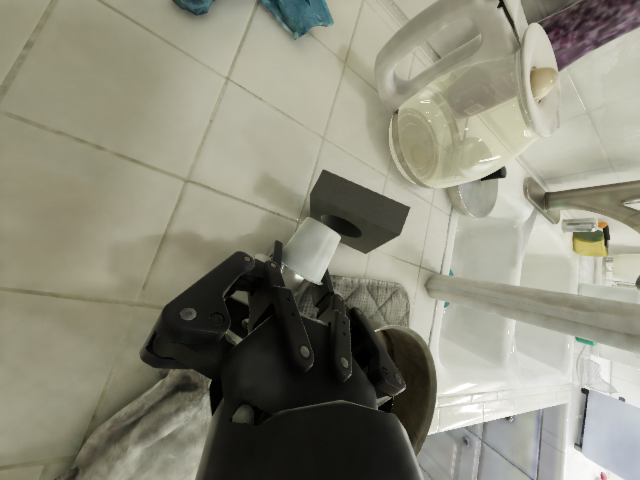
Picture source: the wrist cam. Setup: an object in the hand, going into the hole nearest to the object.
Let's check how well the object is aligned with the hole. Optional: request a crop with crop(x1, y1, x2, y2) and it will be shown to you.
crop(250, 150, 380, 280)
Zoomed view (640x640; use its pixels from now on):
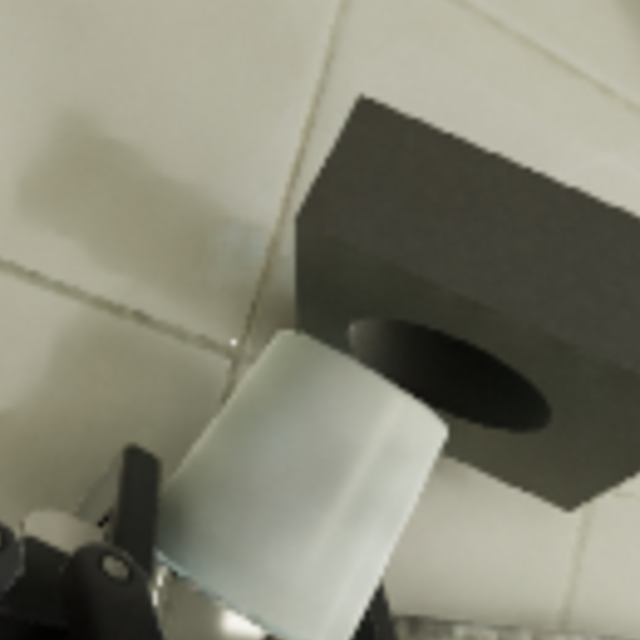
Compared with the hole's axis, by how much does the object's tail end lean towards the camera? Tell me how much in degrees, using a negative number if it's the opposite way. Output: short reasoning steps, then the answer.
If it were straight, the object would be seen about 73° from end-on
It's seen about 84° from end-on
Its tail end leans 84 - 73 = 11° away from the camera, so its leading end points towards the camera
Answer: -11
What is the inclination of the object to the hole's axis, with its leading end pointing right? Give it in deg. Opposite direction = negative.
6
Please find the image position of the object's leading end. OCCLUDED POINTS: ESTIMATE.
(365, 379)
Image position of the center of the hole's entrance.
(447, 378)
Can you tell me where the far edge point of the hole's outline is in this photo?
(429, 406)
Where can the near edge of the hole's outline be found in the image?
(469, 342)
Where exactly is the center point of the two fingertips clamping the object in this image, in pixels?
(232, 545)
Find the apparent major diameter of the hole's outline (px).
222
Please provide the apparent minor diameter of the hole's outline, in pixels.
73
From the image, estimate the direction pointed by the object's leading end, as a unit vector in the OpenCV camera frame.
[0.51, -0.86, 0.04]
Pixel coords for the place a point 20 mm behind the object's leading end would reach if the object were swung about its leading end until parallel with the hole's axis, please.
(319, 475)
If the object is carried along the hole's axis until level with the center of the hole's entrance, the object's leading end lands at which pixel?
(381, 345)
